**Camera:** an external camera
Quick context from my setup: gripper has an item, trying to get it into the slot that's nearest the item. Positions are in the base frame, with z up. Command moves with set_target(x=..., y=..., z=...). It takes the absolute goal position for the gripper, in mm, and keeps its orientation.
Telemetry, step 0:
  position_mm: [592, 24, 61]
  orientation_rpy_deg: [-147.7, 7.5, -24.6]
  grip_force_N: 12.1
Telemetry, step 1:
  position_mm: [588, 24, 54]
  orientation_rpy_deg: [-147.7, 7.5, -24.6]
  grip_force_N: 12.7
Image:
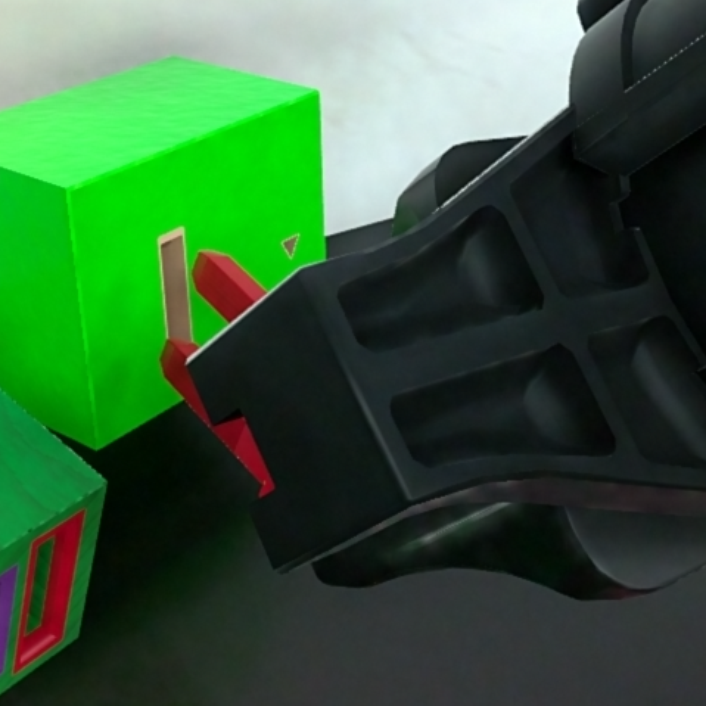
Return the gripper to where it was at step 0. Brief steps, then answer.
Now at [588, 24, 54]
Move by [4, 0, 7]
x: 588 + 4 = 592
y: 24 + 0 = 24
z: 54 + 7 = 61
Answer: set_target(x=592, y=24, z=61)
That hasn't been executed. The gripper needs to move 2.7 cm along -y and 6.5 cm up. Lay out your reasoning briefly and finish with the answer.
Now at [588, 24, 54]
Move by [0, -27, 65]
x: 588 + 0 = 588
y: 24 - 27 = -3
z: 54 + 65 = 119
Answer: set_target(x=588, y=-3, z=119)
